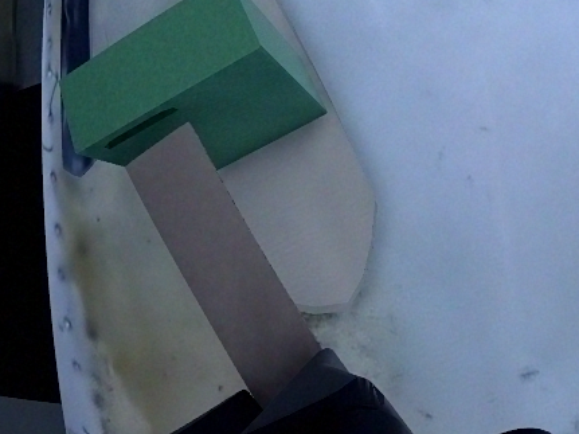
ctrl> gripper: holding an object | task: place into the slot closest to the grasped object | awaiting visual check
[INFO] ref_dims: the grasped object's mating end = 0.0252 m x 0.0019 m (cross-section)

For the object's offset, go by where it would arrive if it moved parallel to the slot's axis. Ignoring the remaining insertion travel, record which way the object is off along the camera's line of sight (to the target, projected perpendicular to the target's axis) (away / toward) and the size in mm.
Toward, 6.2 mm
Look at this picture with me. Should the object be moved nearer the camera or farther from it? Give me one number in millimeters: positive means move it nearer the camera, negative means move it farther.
-6.2 mm
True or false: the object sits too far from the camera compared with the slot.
False
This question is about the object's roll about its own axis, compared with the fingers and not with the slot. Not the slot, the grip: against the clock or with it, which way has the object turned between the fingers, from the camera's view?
against
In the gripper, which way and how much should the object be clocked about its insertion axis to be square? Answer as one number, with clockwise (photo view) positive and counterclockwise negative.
3°
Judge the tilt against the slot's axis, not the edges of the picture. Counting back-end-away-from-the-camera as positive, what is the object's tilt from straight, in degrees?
2 degrees
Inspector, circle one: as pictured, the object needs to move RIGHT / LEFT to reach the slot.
Left
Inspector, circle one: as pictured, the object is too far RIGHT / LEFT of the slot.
Right
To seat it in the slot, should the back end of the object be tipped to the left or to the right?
left
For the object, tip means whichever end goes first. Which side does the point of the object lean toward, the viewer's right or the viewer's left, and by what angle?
The viewer's left, 9°
